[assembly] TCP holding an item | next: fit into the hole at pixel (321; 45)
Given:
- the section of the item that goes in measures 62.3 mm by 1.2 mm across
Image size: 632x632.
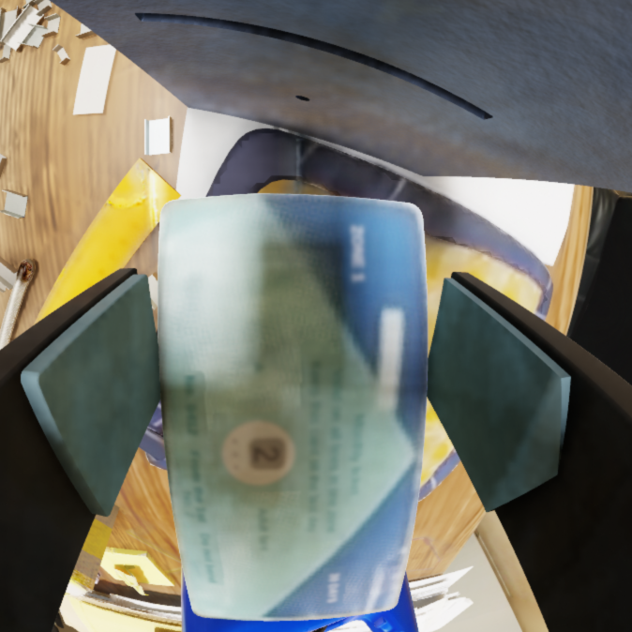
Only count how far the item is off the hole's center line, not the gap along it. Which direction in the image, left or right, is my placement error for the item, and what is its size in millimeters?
Right, 3 mm
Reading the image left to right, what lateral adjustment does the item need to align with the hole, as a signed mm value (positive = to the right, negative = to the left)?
-3 mm
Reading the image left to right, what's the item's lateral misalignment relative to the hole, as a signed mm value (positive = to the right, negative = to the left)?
+3 mm
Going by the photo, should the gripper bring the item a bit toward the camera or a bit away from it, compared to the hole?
A bit toward the camera, 24 mm.
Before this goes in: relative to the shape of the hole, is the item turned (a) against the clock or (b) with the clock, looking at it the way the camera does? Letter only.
a
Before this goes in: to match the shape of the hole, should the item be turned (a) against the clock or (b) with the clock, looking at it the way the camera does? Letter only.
b
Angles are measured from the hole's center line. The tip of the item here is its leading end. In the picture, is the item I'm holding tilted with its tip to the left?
Yes
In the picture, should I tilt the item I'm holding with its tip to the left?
No
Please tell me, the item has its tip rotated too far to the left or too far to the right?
Too far to the left.
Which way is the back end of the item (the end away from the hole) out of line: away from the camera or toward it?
Toward it
